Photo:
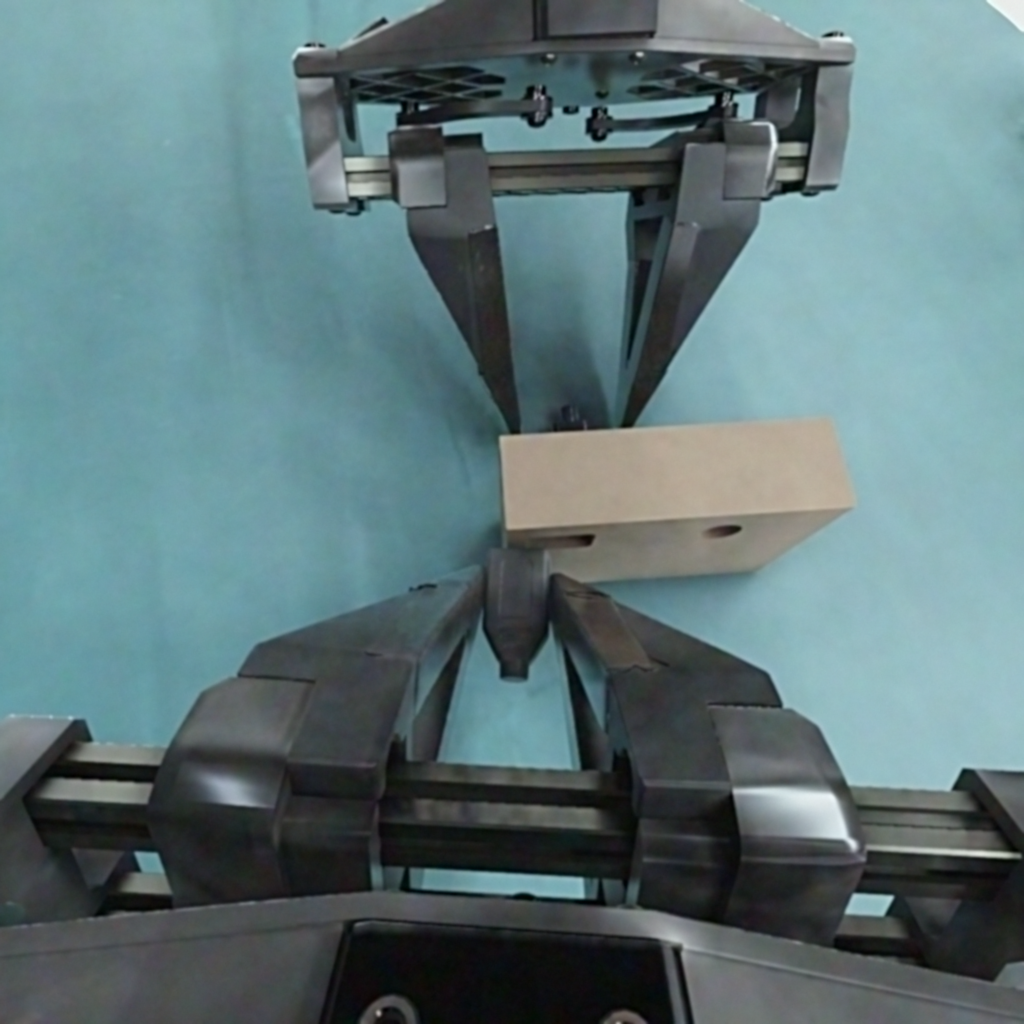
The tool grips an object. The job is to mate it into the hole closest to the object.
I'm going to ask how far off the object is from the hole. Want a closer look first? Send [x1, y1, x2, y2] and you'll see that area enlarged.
[360, 460, 650, 750]
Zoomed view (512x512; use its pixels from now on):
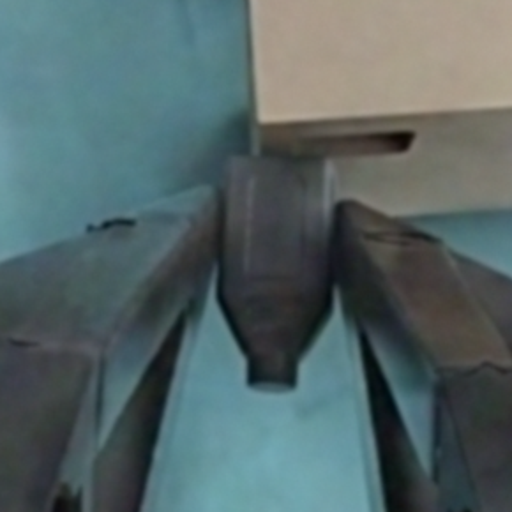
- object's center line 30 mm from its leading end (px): (273, 353)
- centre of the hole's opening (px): (351, 145)
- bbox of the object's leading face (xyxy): [223, 152, 337, 177]
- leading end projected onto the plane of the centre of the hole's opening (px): (281, 157)
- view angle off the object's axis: 67°

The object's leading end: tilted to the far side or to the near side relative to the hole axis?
far side

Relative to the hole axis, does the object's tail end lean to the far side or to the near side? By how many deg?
near side, 7°
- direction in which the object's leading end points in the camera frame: [0.05, -0.89, 0.46]
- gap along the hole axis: 1 mm
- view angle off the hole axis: 73°

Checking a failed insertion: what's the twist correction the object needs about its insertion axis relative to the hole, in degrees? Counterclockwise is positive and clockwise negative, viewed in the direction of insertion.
-6°
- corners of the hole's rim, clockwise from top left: (292, 138), (418, 129), (407, 153), (289, 160)

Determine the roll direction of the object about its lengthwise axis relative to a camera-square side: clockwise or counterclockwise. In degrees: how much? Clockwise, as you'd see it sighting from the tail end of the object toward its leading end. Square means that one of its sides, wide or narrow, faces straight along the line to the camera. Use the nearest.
counterclockwise, 6°

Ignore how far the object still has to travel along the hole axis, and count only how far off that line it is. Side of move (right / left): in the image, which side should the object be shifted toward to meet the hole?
Right

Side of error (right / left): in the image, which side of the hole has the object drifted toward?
Left
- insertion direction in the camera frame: [-0.07, -0.93, 0.35]

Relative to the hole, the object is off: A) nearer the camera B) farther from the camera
B

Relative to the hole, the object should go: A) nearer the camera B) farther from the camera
A
